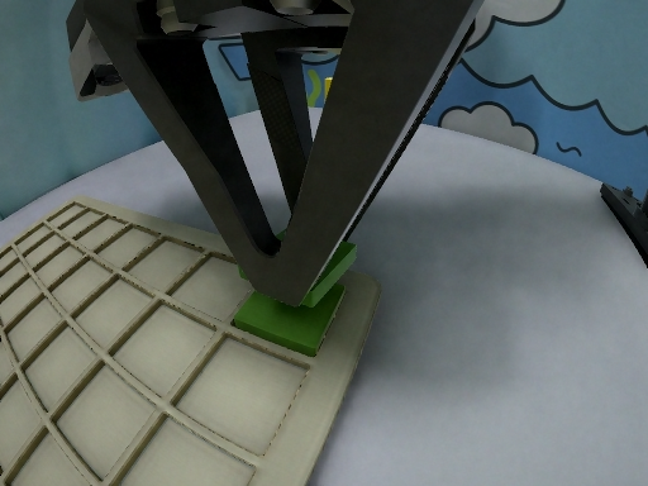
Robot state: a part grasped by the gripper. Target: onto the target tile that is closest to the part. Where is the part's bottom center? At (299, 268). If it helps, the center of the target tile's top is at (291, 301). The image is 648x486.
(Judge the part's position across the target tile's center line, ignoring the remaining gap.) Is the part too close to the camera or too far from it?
Too far

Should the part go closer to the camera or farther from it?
Closer

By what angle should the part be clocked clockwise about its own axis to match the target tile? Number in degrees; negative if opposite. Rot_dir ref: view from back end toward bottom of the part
-9

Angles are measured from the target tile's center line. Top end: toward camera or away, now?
away

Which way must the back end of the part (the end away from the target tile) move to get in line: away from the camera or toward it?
Toward it

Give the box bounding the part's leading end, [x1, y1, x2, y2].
[239, 239, 356, 308]

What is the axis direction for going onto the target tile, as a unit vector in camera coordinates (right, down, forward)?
[-0.02, 0.82, 0.57]

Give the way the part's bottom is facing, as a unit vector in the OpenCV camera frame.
[0.02, 0.86, 0.50]

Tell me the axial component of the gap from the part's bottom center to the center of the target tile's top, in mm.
7

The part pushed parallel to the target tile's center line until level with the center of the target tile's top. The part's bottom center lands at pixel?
(300, 285)

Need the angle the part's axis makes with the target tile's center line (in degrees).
5
